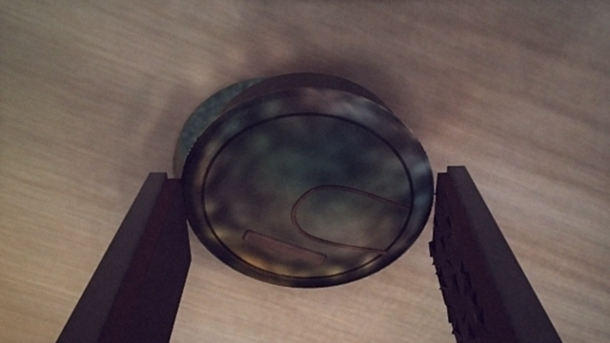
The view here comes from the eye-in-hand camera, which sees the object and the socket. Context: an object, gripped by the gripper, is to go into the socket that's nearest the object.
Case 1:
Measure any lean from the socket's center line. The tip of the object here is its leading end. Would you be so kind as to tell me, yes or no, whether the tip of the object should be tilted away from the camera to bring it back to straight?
Yes
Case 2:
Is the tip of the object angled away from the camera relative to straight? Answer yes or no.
no
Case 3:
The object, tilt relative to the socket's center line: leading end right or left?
right
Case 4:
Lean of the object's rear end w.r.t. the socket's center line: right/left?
left
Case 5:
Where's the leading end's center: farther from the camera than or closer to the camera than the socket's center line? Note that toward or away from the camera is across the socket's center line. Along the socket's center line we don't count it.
closer
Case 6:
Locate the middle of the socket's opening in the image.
(271, 170)
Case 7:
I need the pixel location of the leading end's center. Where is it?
(306, 160)
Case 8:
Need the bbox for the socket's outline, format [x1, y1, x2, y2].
[174, 77, 368, 251]
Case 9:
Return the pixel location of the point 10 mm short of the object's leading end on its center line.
(306, 190)
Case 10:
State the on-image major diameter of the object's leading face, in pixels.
201
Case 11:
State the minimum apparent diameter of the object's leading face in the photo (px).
164
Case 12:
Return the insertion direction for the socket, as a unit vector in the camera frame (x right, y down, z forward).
[-0.07, -0.45, 0.89]
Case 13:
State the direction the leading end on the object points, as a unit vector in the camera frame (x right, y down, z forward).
[0.01, -0.59, 0.81]
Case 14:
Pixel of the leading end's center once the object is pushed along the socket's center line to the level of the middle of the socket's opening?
(302, 138)
